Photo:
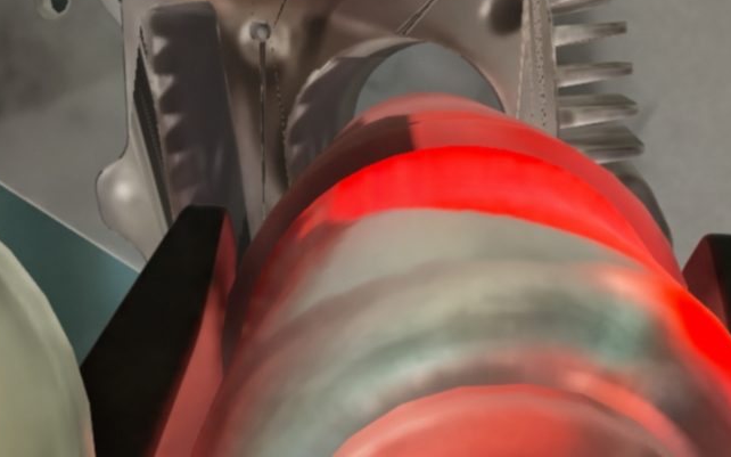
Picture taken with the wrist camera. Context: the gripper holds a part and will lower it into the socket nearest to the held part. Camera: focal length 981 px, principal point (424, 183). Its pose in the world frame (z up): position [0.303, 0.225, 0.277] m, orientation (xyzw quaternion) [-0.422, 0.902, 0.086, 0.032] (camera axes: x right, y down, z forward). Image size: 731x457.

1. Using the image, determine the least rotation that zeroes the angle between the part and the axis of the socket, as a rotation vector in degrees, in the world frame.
[-7, 6, 0]
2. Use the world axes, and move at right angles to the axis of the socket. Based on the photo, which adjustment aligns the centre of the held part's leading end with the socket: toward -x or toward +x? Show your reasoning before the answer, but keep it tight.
Move to the right ≈ -9.1 mm, along [-0.65, -0.76, 0.00]
Move toward the bottom of the picture ≈ -9.9 mm, along [-0.76, 0.65, 0.00]
x: -9.1 × -0.65 + -9.9 × -0.76 = 13.4 mm
Final answer: +x
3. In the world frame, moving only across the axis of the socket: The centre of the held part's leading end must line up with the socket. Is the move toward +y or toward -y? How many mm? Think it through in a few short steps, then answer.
Move to the right ≈ -9.1 mm, along [-0.65, -0.76, 0.00]
Move toward the bottom of the picture ≈ -9.9 mm, along [-0.76, 0.65, 0.00]
y: -9.1 × -0.76 + -9.9 × 0.65 = 0.5 mm
Final answer: 0.5 mm +y
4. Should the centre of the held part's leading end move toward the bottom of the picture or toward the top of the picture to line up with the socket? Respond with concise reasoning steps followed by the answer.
Leading end at (429, 210), socket at (396, 150)
Gap along the axis ≈ 17.1 mm
Pushed straight in, it lands at (439, 197)
Its miss has a component of 46.3 px toward the bottom of the picture
Scale that way ≈ 4.68 px/mm
Offset = 46.3 / 4.68 = 9.9 mm
Final answer: Up
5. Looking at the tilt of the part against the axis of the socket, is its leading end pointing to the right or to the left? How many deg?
9° left
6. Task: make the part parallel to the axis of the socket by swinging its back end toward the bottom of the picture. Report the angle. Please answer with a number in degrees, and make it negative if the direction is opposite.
0
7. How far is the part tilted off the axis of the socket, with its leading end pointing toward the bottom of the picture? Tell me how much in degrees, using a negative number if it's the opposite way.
0
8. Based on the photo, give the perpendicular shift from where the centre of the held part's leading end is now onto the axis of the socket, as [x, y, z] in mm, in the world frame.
[13.5, 0.5, 0.0]
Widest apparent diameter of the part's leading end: 236 px
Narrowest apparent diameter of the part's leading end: 231 px
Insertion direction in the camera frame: [0.13, -0.13, 0.98]
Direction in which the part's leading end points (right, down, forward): [-0.03, -0.12, 0.99]
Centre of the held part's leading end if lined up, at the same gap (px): (383, 159)
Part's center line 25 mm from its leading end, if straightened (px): (411, 233)
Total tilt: 9°
